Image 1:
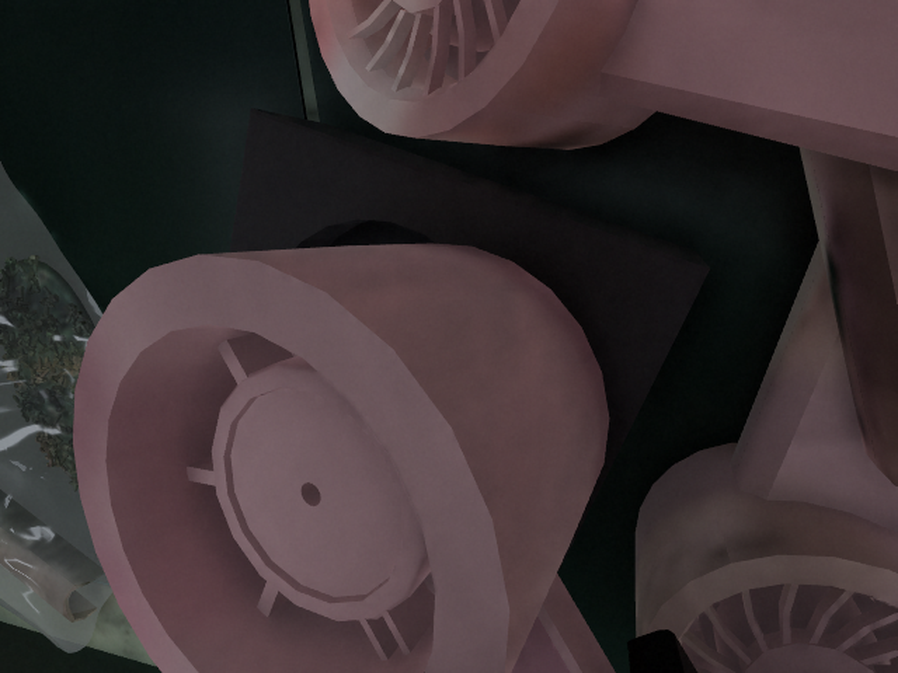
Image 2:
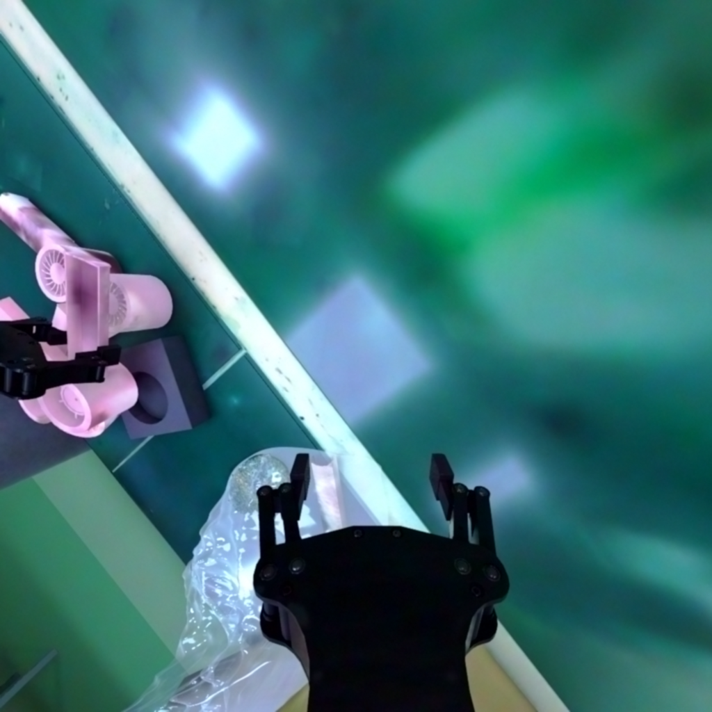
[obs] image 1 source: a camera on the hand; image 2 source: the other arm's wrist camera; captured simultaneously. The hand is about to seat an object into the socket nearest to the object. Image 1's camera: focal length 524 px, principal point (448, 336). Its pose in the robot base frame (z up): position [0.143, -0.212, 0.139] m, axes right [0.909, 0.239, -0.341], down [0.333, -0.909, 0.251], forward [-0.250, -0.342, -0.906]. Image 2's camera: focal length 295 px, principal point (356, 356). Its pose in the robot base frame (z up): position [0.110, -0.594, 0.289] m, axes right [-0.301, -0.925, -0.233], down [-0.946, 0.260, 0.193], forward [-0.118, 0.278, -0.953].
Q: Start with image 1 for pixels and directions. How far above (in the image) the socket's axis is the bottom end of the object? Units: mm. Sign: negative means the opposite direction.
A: -1.0
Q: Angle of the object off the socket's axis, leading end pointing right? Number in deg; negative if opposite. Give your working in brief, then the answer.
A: Leading end at (444, 405)
30 mm back along its center line: (345, 471)
If it were straight, that would be at (367, 487)
The difference has a component of 22.7 px left
At about 6.59 px/mm, that's 22.7 / 6.59 = 3.4 mm
Its rear end leans asin(3.4 / 30) = 7° that way, so its leading end points right
=> +7
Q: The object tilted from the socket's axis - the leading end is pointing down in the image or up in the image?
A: Down
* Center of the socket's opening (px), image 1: (373, 354)
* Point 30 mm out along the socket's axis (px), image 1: (297, 399)
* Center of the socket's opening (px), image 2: (144, 398)
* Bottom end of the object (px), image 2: (113, 383)
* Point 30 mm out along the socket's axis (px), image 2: (118, 407)
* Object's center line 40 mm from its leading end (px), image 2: (72, 400)
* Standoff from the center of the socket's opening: 21.0 mm
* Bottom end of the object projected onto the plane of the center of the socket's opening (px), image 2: (132, 378)
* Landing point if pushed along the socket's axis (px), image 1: (477, 370)
